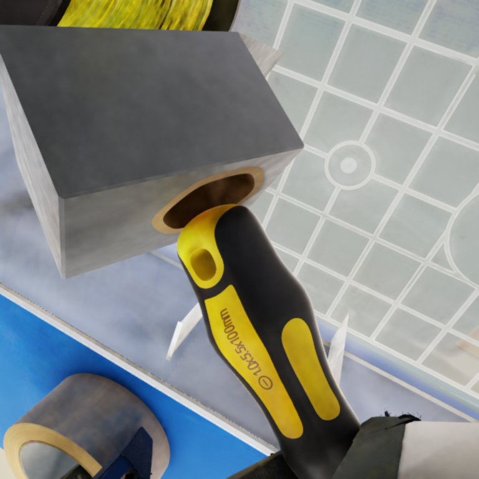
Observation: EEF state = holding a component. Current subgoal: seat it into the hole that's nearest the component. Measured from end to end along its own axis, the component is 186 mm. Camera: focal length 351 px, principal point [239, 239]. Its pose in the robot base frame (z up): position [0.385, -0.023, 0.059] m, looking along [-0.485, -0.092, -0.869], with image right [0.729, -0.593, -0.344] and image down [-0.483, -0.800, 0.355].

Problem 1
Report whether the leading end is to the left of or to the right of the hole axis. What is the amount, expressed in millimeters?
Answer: left, 2.2 mm
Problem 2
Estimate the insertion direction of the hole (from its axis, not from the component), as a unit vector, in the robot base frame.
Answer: [0.00, 0.94, -0.33]
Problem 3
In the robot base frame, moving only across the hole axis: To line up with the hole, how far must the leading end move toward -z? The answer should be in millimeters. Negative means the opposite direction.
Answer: -2.6
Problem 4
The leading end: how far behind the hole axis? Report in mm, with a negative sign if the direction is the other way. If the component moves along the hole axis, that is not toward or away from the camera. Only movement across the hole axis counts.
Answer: 4.7
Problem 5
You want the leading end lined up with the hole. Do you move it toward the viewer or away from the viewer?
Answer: toward
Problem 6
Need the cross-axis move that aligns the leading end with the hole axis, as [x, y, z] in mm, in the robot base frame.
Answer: [4.4, 0.9, 2.6]
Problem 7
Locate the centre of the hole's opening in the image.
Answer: [210, 203]
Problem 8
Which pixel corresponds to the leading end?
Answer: [206, 214]
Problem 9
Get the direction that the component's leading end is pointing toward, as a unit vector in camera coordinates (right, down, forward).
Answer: [-0.45, -0.87, 0.19]
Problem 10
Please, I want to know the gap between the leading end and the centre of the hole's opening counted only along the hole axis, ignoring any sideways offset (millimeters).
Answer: 0.8 mm
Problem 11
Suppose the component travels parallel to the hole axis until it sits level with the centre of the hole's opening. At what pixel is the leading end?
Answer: [205, 211]
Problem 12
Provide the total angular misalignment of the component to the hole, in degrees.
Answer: 0 deg
